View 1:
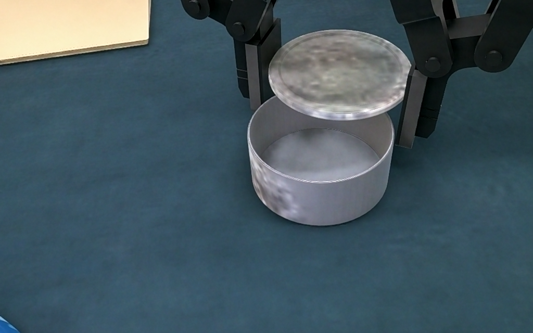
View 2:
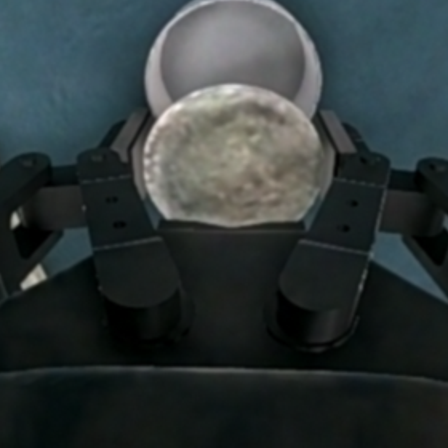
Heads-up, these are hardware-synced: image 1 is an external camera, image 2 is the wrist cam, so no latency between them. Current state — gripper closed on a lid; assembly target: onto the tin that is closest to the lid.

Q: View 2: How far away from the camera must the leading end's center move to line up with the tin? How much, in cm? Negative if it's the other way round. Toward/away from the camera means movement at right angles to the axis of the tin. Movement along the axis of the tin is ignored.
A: -2.62
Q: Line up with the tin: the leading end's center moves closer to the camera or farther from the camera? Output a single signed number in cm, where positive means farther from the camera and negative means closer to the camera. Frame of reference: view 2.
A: -2.62
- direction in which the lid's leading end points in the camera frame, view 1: [0.05, 0.69, 0.72]
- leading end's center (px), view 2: [233, 169]
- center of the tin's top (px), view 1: [319, 128]
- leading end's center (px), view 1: [339, 74]
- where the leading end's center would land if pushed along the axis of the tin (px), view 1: [338, 89]
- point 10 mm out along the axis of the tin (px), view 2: [233, 95]
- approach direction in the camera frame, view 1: [0.06, 0.70, 0.71]
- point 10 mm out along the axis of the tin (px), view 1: [320, 108]
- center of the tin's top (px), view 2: [233, 85]
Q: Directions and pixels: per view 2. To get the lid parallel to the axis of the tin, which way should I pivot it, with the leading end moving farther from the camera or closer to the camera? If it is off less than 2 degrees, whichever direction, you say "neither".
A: neither
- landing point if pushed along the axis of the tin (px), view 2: [233, 158]
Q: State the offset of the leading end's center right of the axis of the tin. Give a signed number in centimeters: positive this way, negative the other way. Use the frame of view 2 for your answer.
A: -0.06
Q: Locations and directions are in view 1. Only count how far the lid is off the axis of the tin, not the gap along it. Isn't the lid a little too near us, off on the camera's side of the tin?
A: No
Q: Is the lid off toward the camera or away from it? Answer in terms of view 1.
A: away
